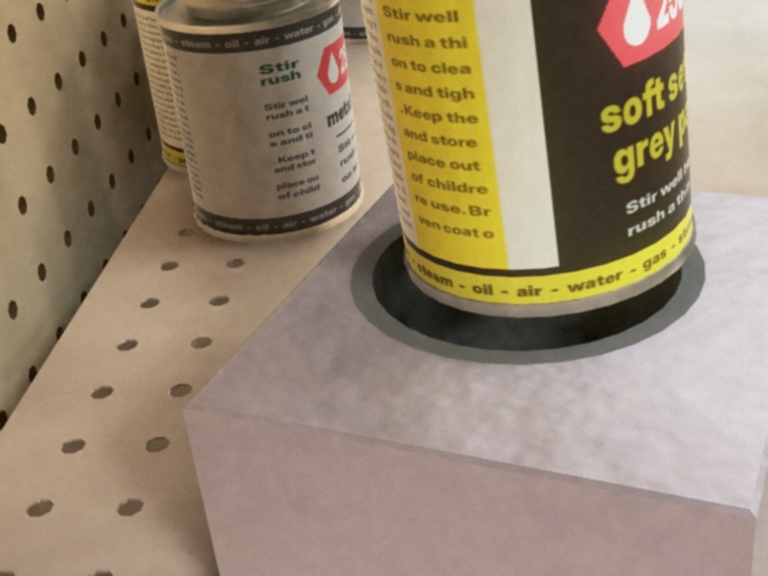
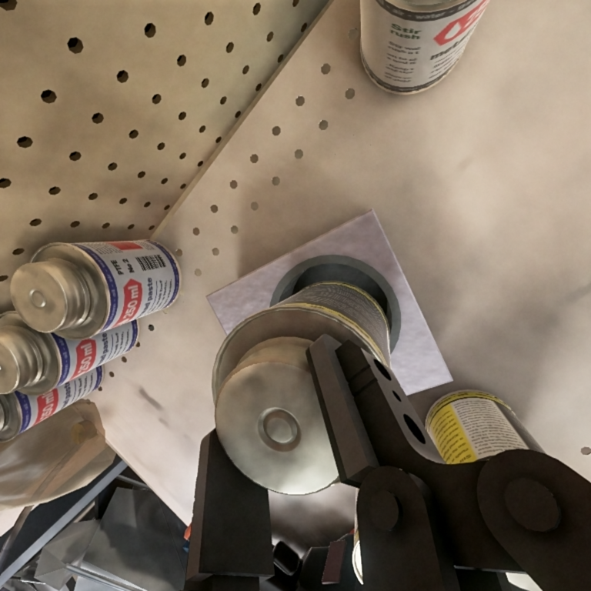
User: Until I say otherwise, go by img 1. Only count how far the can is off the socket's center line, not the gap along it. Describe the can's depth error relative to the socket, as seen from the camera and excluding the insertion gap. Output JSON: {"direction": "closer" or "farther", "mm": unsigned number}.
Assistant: {"direction": "closer", "mm": 3.3}

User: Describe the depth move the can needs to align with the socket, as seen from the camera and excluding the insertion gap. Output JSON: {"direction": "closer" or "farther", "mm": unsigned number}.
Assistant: {"direction": "farther", "mm": 3.3}

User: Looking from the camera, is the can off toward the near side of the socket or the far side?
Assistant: Near side

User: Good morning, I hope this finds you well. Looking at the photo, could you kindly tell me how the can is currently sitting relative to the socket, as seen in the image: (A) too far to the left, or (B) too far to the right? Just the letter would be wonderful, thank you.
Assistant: B

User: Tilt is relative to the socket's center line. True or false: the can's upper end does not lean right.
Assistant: true
